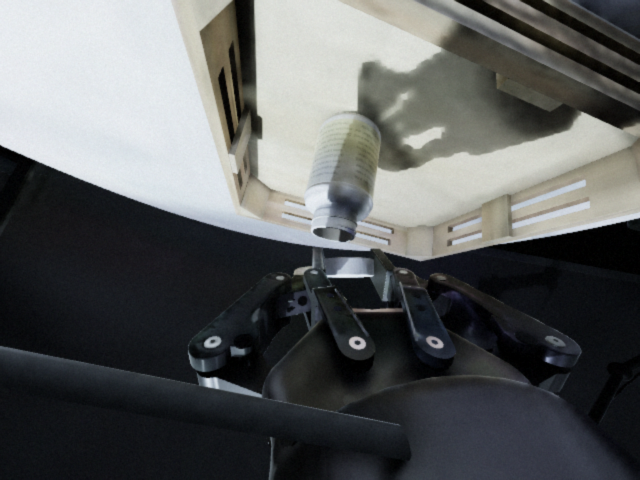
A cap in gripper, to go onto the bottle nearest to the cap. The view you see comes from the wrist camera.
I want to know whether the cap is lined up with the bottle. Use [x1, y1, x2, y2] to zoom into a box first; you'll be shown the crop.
[280, 180, 440, 340]
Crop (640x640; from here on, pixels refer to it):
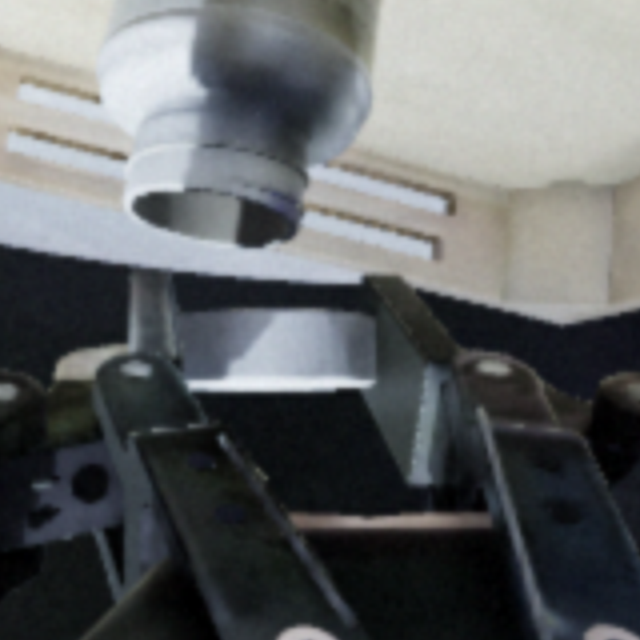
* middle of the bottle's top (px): [209, 219]
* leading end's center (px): [265, 322]
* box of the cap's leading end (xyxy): [156, 308, 377, 333]
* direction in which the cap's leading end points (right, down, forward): [0.00, -0.98, 0.20]
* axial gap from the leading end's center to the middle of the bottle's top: 19.5 mm
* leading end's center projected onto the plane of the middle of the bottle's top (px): [280, 222]
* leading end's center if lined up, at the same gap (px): [192, 315]
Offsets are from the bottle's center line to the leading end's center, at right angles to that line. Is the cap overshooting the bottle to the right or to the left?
right
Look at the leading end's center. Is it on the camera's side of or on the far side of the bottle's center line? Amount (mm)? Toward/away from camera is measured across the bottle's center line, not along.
Can't tell exactly from this view: probably between 10.0 mm to the camera's side and 1.0 mm to the far side. I'd look again from closer, or from another side.
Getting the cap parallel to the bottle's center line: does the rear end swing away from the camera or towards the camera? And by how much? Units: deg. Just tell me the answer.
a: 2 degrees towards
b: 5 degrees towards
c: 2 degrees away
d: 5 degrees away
b
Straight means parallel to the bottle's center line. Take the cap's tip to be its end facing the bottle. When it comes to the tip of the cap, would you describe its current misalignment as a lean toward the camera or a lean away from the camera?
Toward
